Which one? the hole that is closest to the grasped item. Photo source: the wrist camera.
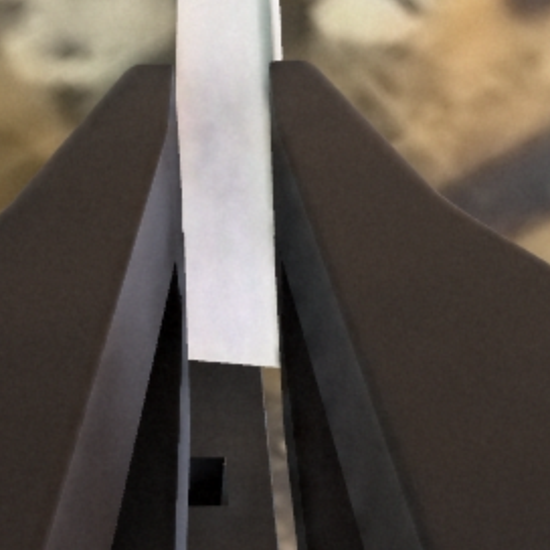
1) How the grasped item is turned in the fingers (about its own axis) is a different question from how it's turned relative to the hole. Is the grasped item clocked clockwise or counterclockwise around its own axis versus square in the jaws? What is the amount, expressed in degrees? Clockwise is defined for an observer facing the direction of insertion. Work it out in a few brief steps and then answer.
Across its leading end, its midline runs from (175, 349) to (292, 364)
Square in the fingers, that would run from (173, 358) to (294, 355)
So it's rolled about 16° clockwise
=> Clockwise, 16°
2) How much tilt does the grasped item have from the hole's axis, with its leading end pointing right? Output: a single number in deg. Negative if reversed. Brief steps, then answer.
Leading end at (234, 357)
20 mm back along its center line: (229, 116)
If it were straight, that would be at (251, 149)
The difference has a component of 23.8 px left
At about 14.32 px/mm, that's 23.8 / 14.32 = 1.7 mm
Its rear end leans asin(1.7 / 20) = 5° that way, so its leading end points right
=> +5
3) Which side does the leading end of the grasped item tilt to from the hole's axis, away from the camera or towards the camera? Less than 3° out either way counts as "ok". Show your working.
If it were straight, the grasped item would be seen about 46° from end-on
It's seen about 59° from end-on
Its rear end leans 59 - 46 = 13° away from the camera, so its leading end points towards the camera
=> Towards
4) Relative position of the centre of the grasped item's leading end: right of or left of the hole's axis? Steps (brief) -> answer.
Leading end at (234, 357), hole at (151, 482)
Gap along the axis ≈ 15.1 mm
Pushed straight in, it lands at (222, 488)
Its miss has a component of 71.3 px right
Scale that way ≈ 12.21 px/mm
Offset = 71.3 / 12.21 = 5.8 mm
=> Right
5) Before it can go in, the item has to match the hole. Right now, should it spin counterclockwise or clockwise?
counterclockwise
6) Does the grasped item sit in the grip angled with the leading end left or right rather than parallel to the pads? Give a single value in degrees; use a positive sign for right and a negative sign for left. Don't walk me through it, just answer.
-1
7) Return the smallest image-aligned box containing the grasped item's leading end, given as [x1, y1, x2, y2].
[171, 342, 296, 372]
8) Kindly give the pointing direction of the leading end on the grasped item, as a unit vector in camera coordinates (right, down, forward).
[-0.03, 0.87, 0.50]
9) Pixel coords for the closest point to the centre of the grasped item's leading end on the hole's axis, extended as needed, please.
(157, 350)
